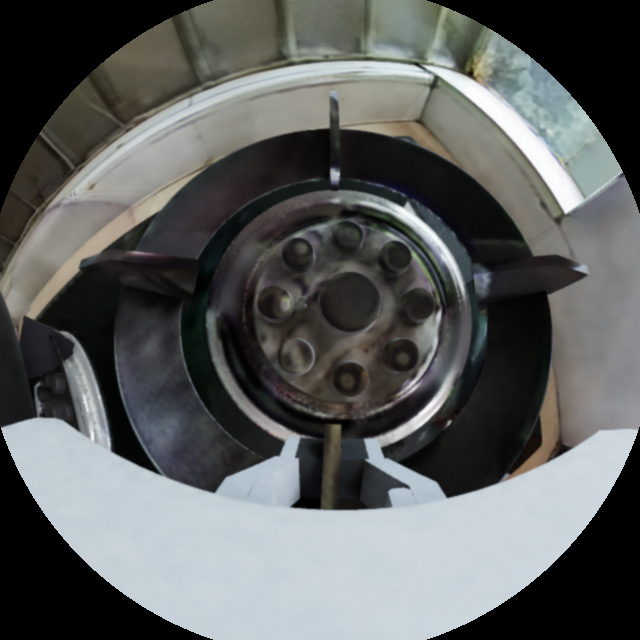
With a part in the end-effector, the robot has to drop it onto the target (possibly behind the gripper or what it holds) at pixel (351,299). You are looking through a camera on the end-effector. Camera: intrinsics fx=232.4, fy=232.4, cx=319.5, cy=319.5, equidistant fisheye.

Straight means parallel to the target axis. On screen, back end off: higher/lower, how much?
Higher, 8°
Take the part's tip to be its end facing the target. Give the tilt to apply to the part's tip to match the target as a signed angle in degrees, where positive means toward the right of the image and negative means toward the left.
-3°
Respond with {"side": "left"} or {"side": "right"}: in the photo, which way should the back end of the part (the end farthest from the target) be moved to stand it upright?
{"side": "right"}
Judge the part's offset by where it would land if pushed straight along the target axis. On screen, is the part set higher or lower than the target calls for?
lower
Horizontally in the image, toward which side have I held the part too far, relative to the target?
The left.
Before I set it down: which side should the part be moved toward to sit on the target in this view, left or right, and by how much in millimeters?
Right, 12.3 millimeters
